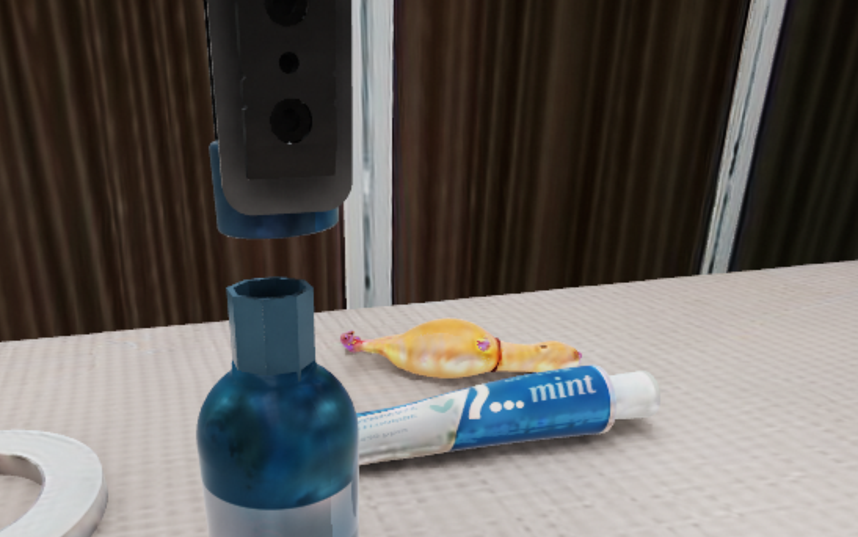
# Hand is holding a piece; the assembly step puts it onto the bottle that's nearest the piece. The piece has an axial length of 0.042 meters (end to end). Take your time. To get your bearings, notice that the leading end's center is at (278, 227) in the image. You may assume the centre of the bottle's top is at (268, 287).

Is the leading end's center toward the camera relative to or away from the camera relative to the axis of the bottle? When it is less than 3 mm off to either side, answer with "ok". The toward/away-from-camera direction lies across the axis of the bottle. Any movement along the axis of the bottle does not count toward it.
Toward

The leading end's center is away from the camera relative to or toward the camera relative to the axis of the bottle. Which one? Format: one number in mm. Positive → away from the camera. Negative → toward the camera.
-6.7

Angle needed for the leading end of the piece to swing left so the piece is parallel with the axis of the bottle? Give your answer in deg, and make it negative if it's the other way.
+1

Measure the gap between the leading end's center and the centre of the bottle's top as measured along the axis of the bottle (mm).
14.1 mm

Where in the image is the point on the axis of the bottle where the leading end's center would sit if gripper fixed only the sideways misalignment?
(264, 221)

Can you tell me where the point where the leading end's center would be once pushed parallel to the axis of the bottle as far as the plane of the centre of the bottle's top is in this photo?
(282, 295)
